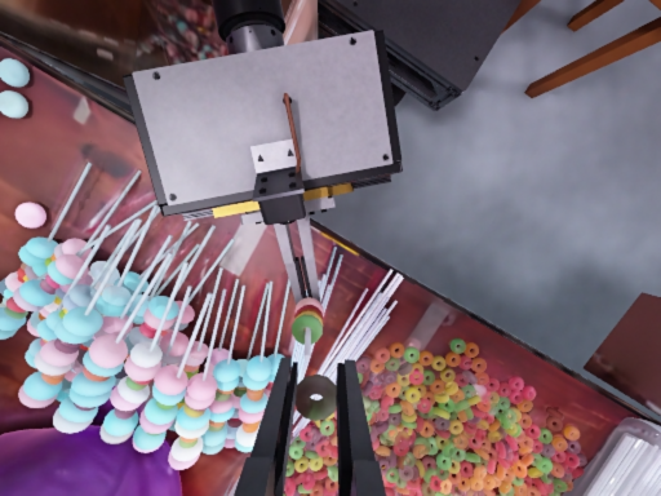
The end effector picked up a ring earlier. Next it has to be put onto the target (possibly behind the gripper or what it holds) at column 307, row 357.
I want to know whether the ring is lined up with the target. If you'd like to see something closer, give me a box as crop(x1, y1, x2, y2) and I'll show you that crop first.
crop(250, 300, 380, 430)
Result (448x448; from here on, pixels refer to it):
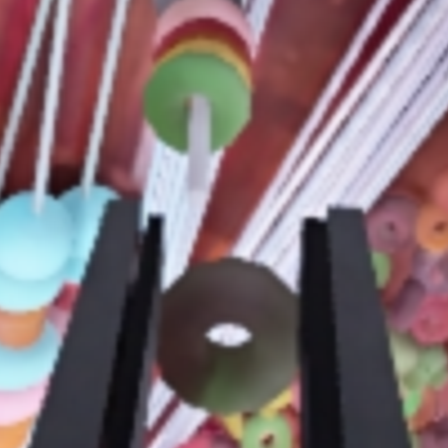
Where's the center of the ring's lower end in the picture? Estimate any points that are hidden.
(230, 314)
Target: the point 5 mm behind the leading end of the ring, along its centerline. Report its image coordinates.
(228, 341)
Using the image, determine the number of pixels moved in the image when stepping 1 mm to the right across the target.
7.2
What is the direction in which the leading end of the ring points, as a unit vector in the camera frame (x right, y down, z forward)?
[-0.01, -0.18, 0.98]
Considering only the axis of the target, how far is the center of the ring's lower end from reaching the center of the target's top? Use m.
0.023 m
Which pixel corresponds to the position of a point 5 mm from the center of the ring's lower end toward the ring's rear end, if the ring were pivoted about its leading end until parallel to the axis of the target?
(231, 340)
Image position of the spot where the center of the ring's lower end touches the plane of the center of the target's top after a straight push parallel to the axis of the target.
(226, 218)
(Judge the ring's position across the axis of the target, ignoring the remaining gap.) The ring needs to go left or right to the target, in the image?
Left
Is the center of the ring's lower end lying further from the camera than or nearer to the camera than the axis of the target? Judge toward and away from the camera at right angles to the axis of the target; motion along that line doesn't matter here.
Further
